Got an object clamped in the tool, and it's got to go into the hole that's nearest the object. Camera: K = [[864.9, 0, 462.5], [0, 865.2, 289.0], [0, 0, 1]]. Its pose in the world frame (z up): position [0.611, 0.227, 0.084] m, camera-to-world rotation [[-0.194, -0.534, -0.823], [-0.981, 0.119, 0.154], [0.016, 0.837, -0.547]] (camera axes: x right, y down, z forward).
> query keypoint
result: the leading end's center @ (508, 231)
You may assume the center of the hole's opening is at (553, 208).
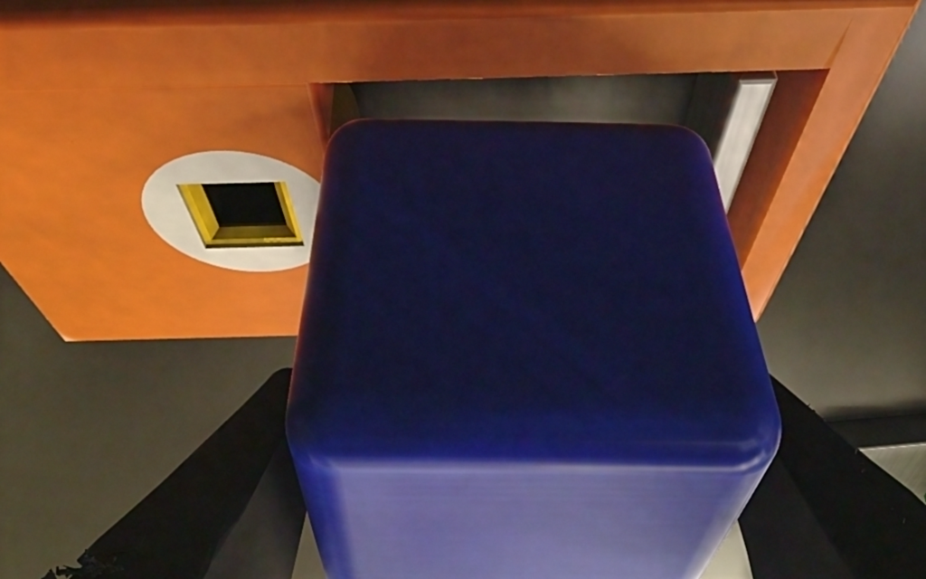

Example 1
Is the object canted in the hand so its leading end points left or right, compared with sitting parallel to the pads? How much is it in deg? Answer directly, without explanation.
left, 1°
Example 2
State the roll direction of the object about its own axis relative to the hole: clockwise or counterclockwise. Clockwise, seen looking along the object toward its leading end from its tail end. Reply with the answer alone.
clockwise
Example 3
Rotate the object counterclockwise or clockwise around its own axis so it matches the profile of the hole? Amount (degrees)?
counterclockwise, 3°
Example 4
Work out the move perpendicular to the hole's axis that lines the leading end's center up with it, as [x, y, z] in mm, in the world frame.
[-3.0, -5.6, 0.0]
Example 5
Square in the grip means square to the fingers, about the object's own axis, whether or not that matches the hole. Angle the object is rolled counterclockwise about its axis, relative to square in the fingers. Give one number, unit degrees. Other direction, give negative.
-3
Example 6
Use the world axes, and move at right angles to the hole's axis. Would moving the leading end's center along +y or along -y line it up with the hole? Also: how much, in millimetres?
-y, 6 mm
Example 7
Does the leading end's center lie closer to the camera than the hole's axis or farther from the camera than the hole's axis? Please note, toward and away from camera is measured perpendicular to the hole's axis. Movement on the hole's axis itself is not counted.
closer
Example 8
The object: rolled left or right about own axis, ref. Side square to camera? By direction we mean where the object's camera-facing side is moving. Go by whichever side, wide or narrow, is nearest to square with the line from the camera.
right
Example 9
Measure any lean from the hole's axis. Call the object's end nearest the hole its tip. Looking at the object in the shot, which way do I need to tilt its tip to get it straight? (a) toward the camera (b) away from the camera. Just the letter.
a
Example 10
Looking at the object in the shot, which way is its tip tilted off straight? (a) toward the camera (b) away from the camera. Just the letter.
b
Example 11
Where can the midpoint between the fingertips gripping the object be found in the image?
(511, 379)
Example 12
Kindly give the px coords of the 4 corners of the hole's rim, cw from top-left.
(309, 85), (826, 71), (727, 296), (360, 306)
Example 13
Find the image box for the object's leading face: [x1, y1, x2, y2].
[335, 108, 701, 325]
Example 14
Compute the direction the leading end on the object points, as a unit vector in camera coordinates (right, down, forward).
[0.00, -0.78, 0.63]
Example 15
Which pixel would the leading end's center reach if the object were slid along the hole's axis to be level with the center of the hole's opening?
(506, 200)
